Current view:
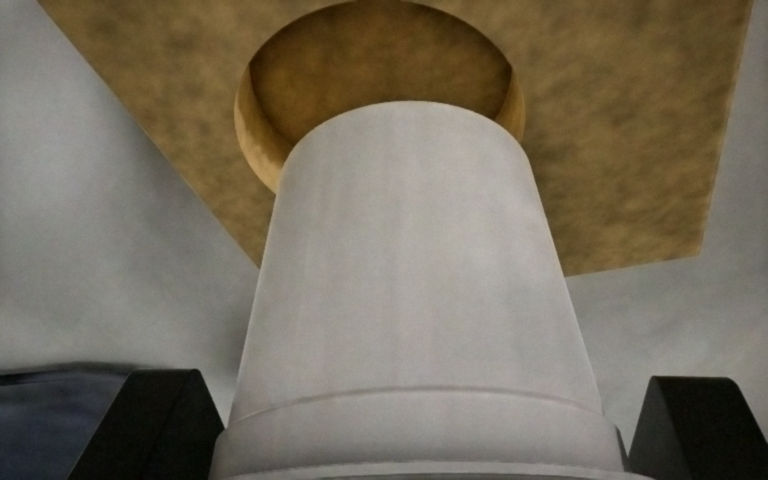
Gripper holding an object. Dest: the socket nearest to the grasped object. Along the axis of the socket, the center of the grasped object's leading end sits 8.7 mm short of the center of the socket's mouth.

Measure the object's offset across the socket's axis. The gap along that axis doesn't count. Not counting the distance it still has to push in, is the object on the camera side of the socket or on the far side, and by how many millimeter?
On the far side, 2.9 mm.
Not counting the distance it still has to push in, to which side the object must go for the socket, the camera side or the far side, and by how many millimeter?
To the camera side, 2.9 mm.
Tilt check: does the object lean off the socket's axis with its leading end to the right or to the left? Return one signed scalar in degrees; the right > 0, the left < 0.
-1
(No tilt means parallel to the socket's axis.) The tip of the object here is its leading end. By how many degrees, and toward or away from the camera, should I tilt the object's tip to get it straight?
6 degrees, away from the camera.
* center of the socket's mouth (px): x=379, y=137
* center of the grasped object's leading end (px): x=404, y=190
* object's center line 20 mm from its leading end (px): x=409, y=310
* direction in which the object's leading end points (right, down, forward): [-0.01, -0.83, 0.55]
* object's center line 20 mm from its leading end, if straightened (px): x=407, y=302
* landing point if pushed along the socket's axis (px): x=403, y=151
